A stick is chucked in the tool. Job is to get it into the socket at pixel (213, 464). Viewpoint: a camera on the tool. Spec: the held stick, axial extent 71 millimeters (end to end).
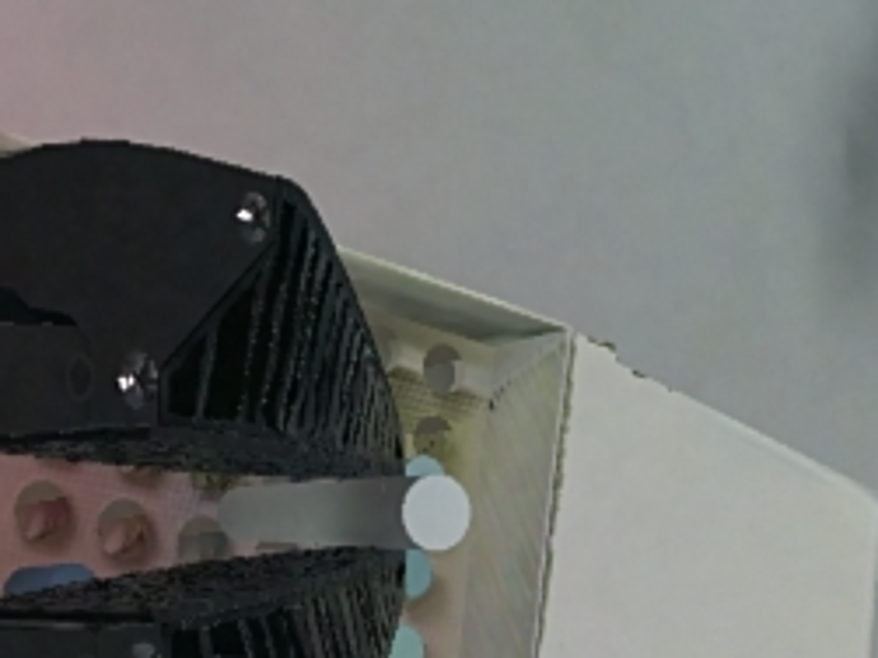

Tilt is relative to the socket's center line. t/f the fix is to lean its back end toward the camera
false
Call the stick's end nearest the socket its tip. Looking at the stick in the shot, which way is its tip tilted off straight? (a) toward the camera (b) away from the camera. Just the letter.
b
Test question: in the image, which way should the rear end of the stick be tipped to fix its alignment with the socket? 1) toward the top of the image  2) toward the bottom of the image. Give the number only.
1
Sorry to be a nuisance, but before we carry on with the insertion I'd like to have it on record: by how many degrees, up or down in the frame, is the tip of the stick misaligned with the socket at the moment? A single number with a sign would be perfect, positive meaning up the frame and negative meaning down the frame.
+2°
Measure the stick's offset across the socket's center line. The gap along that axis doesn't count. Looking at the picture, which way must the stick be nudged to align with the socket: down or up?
Up
